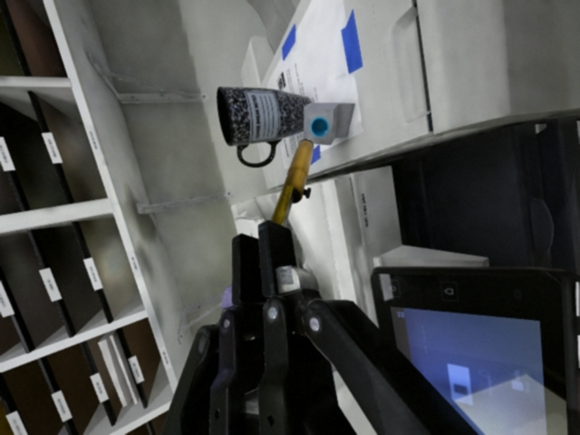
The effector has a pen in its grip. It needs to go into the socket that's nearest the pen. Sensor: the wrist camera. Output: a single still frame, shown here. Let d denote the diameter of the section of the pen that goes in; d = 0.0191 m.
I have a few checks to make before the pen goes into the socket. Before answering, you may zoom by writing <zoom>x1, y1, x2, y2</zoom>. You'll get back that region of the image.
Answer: <zoom>260, 80, 360, 180</zoom>
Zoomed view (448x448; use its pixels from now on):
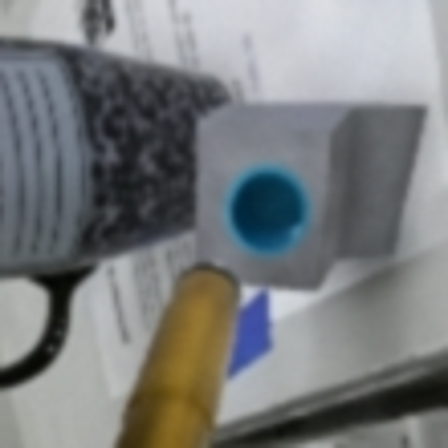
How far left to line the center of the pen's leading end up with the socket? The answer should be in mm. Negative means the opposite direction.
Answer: -7
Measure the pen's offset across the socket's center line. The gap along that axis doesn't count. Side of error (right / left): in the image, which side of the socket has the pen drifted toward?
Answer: Left
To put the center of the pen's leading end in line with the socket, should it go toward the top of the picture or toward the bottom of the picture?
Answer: Up
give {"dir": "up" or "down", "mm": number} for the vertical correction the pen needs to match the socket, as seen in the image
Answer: {"dir": "up", "mm": 9}
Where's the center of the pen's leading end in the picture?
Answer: (215, 270)
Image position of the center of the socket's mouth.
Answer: (266, 211)
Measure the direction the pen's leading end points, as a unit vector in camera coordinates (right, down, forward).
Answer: [0.18, -0.66, 0.73]
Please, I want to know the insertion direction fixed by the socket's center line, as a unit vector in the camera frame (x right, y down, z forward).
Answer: [0.35, -0.61, 0.71]
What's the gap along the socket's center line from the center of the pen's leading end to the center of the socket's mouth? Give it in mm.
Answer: Hard to tell from this far: probably 9 to 39 mm. A closer look would settle it.
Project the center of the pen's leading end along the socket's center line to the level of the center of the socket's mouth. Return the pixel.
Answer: (240, 241)
